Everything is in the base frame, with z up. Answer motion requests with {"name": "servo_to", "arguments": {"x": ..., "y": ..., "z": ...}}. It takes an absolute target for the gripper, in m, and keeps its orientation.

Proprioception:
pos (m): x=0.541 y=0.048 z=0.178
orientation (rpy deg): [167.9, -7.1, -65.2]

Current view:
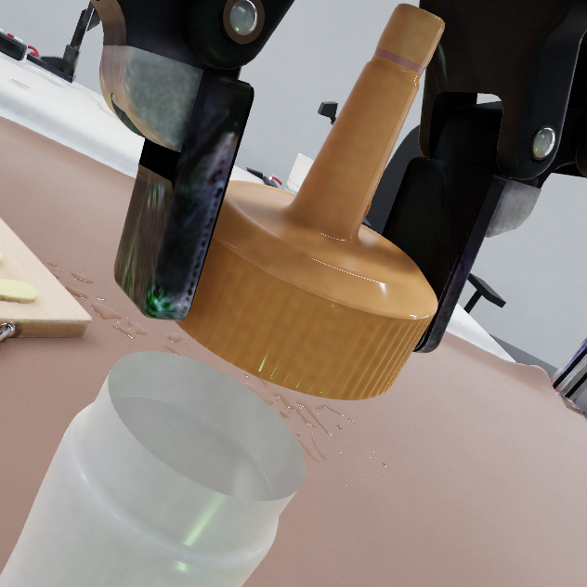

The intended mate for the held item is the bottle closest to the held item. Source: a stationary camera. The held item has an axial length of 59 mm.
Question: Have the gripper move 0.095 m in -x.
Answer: {"name": "servo_to", "arguments": {"x": 0.446, "y": 0.048, "z": 0.178}}

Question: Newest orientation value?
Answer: [167.9, -7.1, -65.2]

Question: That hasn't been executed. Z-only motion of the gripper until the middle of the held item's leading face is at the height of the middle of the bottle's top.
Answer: {"name": "servo_to", "arguments": {"x": 0.541, "y": 0.048, "z": 0.140}}
